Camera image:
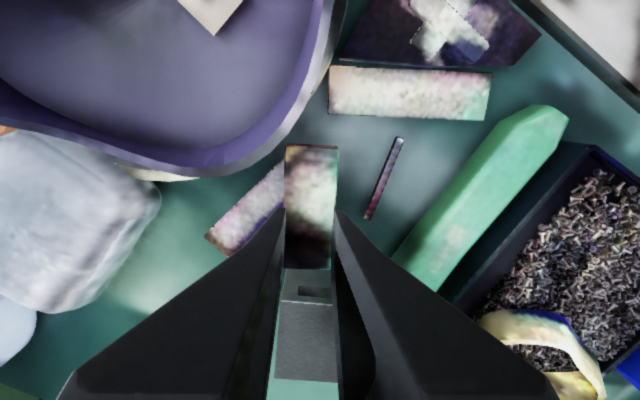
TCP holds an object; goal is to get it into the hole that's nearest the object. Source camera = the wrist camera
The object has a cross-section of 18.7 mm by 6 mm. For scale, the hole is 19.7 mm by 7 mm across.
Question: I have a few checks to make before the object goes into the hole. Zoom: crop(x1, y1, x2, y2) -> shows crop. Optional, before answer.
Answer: crop(130, 130, 390, 390)
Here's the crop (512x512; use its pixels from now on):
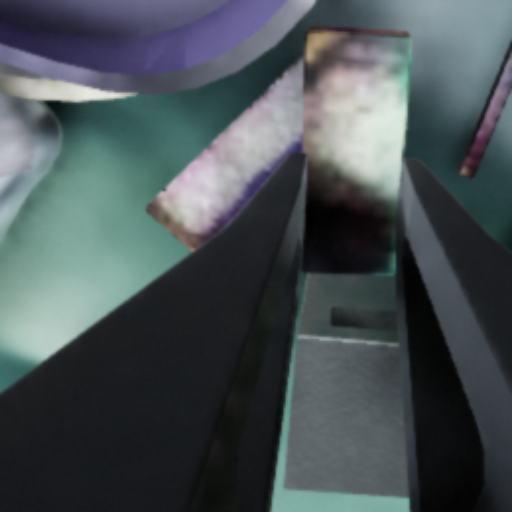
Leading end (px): [348, 267]
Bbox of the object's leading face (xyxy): [299, 259, 395, 277]
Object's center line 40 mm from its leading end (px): [356, 70]
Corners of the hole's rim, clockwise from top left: [331, 306], [420, 314], [423, 333], [330, 325]
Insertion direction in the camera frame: [-0.11, 0.95, 0.30]
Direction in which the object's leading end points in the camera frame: [-0.05, 0.95, 0.30]
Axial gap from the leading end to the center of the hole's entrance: 14.6 mm
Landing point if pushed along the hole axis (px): [341, 330]
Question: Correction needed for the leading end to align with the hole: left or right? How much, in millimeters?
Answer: Right, 7.2 mm
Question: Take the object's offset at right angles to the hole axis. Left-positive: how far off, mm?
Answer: 7.2 mm
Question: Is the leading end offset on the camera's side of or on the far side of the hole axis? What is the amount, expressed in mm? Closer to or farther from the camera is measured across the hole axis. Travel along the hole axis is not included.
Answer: Camera's side, 5.2 mm
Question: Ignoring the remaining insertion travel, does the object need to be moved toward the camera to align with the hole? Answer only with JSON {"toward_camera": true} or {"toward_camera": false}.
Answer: {"toward_camera": false}
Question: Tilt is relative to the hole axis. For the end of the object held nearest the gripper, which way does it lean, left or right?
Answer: left
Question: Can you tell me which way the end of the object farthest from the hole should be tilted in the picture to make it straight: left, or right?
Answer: Right
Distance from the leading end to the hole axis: 8.9 mm
